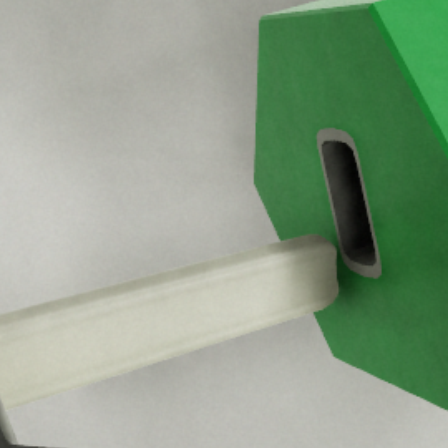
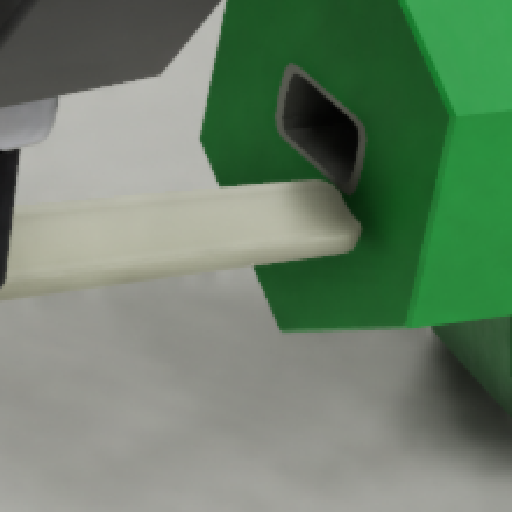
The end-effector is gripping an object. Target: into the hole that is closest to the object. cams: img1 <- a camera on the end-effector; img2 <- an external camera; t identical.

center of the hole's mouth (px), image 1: (348,202)
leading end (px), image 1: (333,267)
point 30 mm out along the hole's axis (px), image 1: (126,272)
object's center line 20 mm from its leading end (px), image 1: (193,307)
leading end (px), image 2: (346,214)
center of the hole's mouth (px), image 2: (320,128)
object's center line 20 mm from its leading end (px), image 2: (201,230)
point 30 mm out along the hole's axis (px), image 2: (104,152)
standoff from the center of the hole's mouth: 0.0006 m
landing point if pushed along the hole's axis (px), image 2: (351,213)
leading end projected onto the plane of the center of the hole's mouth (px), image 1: (337,265)

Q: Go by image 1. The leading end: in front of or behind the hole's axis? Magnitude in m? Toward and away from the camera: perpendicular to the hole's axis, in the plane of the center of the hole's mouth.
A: 0.0090 m behind

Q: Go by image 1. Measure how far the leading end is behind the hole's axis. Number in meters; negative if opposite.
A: 0.0090

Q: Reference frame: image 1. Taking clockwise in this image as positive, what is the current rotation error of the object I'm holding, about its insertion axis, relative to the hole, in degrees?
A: +16°

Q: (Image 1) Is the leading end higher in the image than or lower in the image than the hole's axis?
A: lower

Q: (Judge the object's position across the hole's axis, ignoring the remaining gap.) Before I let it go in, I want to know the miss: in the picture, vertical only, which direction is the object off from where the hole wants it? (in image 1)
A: Down

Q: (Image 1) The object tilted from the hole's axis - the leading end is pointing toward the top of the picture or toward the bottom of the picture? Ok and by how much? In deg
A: 2° down

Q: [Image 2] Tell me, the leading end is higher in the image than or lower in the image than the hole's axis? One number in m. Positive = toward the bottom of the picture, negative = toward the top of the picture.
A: 0.0105

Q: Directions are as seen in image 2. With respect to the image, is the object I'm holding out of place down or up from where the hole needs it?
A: down
